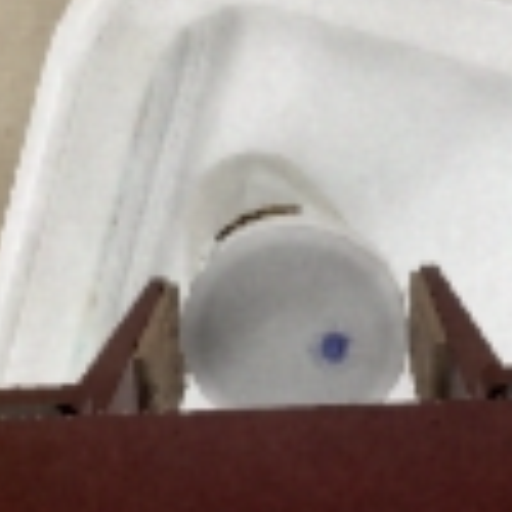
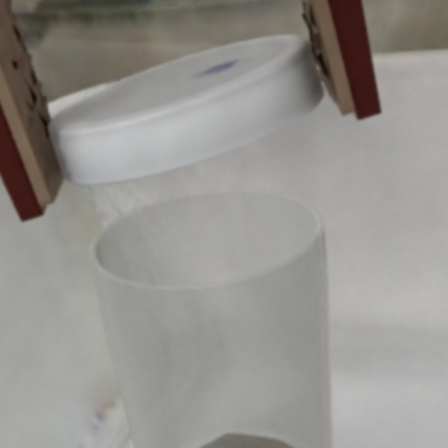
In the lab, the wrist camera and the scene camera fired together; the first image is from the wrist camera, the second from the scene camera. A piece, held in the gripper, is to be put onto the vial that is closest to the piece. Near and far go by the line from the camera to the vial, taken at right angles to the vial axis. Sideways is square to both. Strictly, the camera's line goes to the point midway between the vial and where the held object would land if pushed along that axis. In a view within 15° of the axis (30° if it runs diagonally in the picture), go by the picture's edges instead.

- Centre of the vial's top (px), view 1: [281, 289]
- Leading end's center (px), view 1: [295, 322]
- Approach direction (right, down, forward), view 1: [-0.12, -0.33, 0.94]
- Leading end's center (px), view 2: [192, 133]
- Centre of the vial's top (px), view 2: [204, 232]
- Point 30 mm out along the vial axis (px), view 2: [180, 57]
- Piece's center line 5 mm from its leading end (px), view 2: [182, 103]
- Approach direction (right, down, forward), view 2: [0.15, 0.88, 0.46]
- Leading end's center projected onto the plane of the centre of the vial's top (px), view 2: [205, 232]
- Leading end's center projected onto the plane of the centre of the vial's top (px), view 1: [282, 289]

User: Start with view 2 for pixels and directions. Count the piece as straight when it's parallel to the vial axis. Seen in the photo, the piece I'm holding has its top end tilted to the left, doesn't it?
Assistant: Yes

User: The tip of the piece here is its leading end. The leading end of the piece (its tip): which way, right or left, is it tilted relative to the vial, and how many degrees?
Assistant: Right, 10°

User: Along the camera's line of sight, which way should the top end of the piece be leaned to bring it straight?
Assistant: Toward the camera

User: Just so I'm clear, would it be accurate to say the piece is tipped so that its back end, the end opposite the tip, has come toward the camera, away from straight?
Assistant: No

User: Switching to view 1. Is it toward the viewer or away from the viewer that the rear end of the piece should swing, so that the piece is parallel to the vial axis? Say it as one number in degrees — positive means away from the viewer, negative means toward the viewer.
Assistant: 9

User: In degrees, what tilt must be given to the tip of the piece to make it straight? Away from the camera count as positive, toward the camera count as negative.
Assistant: -9°
